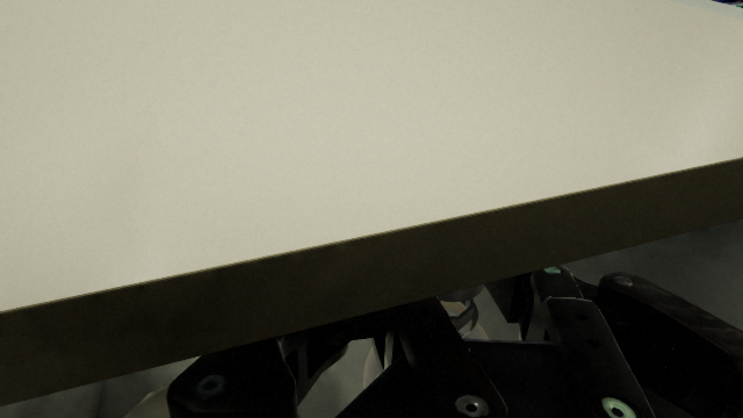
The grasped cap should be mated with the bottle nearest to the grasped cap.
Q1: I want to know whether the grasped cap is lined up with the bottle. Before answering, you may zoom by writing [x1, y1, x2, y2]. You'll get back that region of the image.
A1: [380, 230, 500, 350]
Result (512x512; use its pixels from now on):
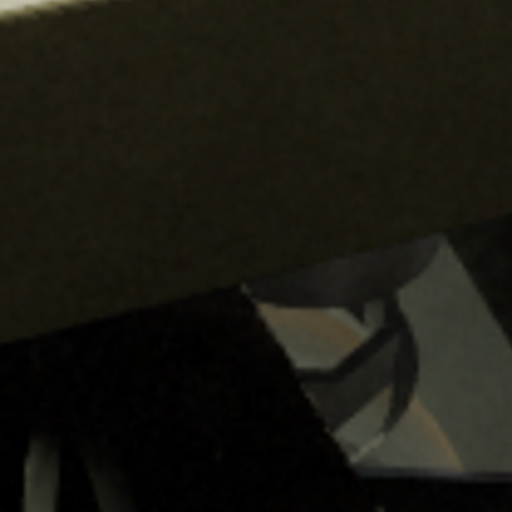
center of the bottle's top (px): (279,285)
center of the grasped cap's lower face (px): (289,197)
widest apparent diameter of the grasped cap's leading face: 311 px
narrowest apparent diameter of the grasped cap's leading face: 208 px
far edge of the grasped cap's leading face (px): (305,101)
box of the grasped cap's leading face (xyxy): [137, 98, 444, 311]
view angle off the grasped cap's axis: 48°
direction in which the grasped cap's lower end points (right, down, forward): [0.00, 0.83, 0.56]
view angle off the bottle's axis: 41°

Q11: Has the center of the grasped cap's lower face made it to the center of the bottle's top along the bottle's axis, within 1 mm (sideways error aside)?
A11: no
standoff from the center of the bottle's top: 6.0 mm
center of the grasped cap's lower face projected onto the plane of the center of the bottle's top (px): (282,242)
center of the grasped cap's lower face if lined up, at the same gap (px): (286,240)

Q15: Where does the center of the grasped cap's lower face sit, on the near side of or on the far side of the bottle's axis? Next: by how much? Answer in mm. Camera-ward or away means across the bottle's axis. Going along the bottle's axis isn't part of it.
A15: 5.2 mm to the far side

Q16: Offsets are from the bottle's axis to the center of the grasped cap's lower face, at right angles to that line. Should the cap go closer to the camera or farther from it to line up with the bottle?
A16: Closer

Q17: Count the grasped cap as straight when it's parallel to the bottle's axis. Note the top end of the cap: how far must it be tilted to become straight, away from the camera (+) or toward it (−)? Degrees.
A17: -4°

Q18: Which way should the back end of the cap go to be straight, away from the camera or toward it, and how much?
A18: Toward the camera, 4 degrees.
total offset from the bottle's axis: 5.2 mm
